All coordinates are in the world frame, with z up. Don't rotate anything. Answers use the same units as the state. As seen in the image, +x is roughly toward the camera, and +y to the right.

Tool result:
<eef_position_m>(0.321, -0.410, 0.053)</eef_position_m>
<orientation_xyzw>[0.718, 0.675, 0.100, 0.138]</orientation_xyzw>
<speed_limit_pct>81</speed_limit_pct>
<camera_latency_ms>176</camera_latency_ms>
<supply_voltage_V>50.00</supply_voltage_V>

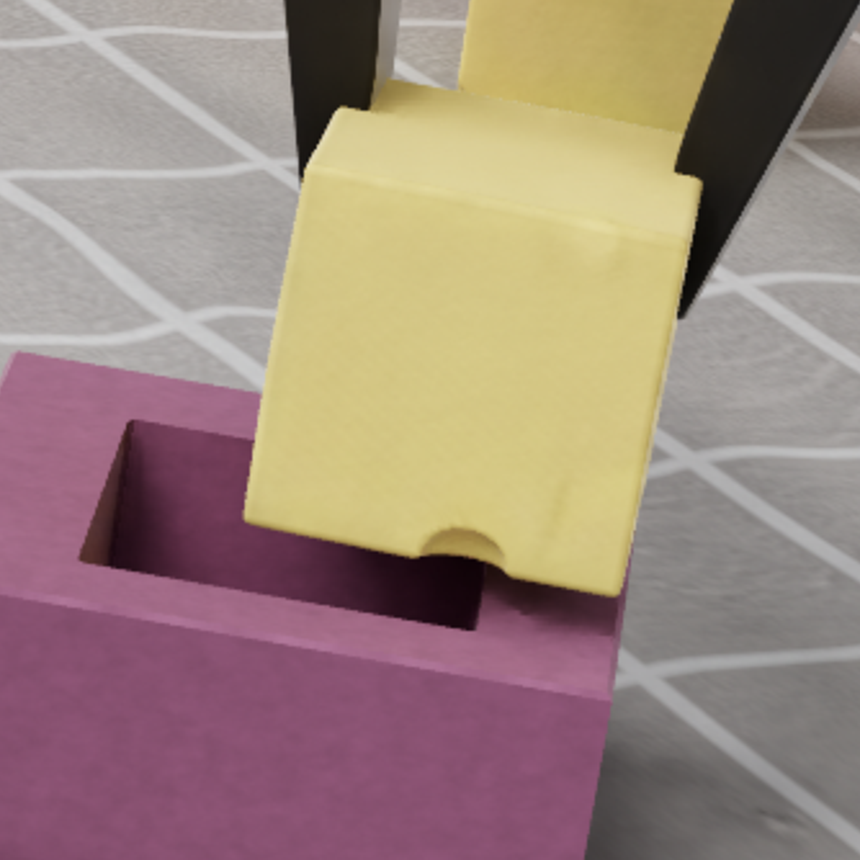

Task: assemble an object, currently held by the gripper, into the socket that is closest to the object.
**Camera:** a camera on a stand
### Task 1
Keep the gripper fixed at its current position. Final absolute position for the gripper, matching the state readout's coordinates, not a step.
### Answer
(0.321, -0.410, 0.053)
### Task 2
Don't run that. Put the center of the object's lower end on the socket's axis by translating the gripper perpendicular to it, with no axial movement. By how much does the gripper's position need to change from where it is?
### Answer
(0.001, -0.014, 0.000)
